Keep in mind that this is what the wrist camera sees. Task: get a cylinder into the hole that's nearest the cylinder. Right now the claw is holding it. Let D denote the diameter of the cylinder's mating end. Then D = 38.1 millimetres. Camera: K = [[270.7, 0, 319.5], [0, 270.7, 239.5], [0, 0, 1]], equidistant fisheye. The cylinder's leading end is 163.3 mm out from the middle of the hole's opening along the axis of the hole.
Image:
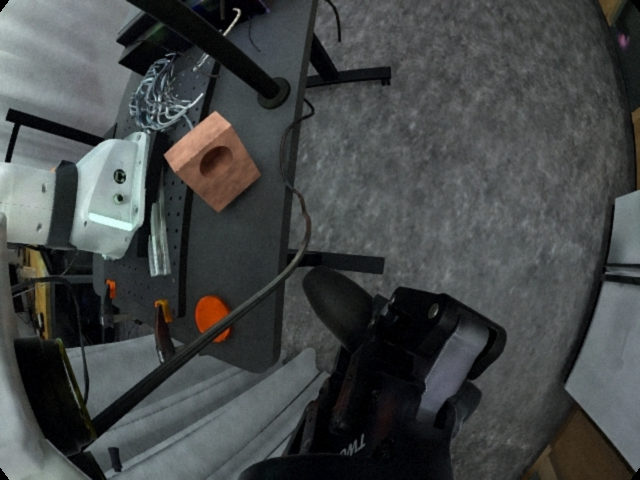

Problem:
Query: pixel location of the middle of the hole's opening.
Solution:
(216,162)
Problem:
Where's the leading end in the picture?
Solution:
(314,277)
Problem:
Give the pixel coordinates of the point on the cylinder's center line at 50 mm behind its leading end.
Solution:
(356,319)
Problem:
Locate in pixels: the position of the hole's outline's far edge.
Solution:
(224,172)
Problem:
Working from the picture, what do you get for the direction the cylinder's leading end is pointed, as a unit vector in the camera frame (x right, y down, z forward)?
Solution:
[-0.60, -0.53, 0.60]
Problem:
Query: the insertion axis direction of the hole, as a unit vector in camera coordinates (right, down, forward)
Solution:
[-0.66, -0.67, 0.33]
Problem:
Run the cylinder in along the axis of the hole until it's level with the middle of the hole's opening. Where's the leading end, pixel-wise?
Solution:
(214,164)
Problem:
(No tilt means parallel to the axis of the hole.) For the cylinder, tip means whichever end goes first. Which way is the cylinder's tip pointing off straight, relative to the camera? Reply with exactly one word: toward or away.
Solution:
away
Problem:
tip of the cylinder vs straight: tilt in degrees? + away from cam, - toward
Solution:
+18°
